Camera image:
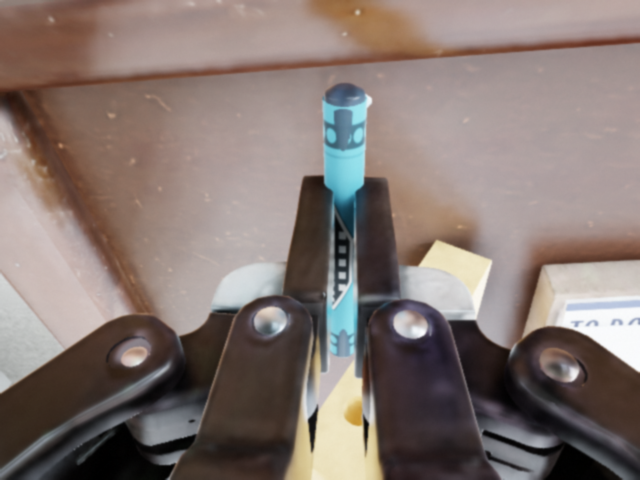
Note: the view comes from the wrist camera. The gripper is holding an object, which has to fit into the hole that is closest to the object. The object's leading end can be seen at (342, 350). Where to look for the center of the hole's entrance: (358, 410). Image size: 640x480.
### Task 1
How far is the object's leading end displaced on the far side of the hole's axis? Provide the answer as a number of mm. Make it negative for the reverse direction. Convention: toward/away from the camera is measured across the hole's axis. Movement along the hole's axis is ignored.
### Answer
3.4

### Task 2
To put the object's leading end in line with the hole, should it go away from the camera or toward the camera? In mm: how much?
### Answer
toward, 3.4 mm

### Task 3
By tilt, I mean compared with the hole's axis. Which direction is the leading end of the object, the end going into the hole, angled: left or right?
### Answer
left

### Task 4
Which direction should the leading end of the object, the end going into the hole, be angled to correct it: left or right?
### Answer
right

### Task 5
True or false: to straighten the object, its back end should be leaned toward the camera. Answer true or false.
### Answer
true

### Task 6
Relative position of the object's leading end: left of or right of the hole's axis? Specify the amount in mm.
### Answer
left, 4.3 mm

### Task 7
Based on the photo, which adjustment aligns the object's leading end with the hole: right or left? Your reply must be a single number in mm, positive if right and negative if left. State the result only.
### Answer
4.3

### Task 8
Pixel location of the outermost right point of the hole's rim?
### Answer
(374, 410)

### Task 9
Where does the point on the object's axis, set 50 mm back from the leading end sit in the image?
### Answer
(343, 205)

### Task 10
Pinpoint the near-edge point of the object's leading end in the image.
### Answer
(342, 361)

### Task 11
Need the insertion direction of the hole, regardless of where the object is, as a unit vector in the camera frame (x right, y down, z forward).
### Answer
[0.06, 0.73, 0.68]

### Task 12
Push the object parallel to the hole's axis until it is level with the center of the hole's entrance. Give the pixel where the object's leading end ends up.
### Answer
(344, 400)

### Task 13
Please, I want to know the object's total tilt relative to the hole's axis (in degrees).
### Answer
4.6 degrees
